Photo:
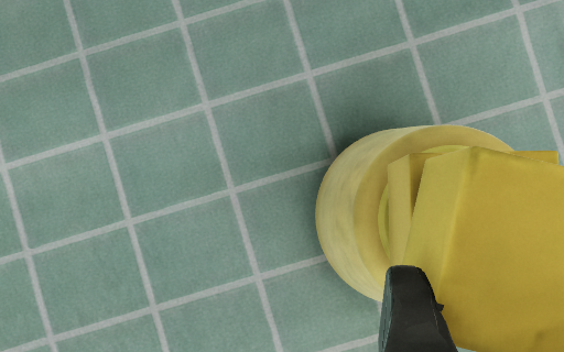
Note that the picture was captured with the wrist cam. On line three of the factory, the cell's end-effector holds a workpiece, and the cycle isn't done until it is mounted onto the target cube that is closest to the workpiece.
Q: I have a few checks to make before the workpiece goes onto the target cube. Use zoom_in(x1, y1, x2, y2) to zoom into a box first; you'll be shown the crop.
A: zoom_in(214, 2, 564, 352)
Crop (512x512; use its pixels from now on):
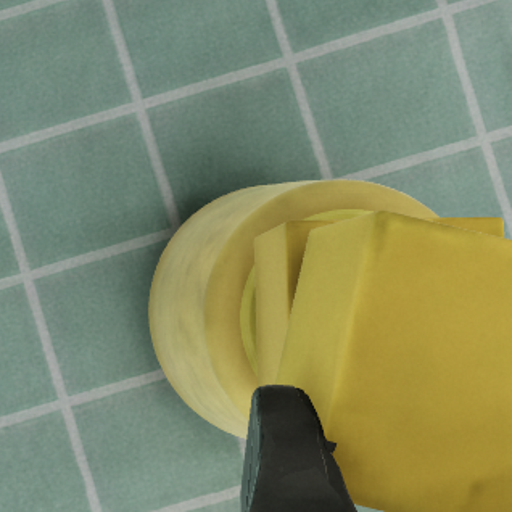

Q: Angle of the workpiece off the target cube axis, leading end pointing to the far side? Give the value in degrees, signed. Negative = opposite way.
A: -1

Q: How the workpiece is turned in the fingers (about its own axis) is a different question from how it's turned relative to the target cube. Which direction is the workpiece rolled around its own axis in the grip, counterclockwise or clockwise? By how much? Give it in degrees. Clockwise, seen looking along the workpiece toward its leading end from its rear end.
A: clockwise, 12 degrees

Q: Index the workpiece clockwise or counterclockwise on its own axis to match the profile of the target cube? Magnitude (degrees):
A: counterclockwise, 14 degrees

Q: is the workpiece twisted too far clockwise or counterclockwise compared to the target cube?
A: clockwise

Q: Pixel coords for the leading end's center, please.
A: (393,359)

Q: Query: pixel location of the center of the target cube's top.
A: (398,325)

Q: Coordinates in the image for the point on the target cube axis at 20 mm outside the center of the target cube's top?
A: (446,329)

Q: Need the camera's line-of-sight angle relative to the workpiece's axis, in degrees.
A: 19 degrees

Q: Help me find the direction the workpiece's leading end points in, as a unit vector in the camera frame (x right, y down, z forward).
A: [0.01, 0.04, 1.00]

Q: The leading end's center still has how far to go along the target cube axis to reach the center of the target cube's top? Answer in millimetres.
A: 1.6 mm

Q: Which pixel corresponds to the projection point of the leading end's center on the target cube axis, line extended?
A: (402,325)

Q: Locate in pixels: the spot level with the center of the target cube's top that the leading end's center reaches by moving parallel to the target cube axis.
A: (390,358)

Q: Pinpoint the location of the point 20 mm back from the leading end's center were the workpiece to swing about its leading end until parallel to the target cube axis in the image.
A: (440,370)

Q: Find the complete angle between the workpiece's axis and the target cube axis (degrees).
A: 2 degrees
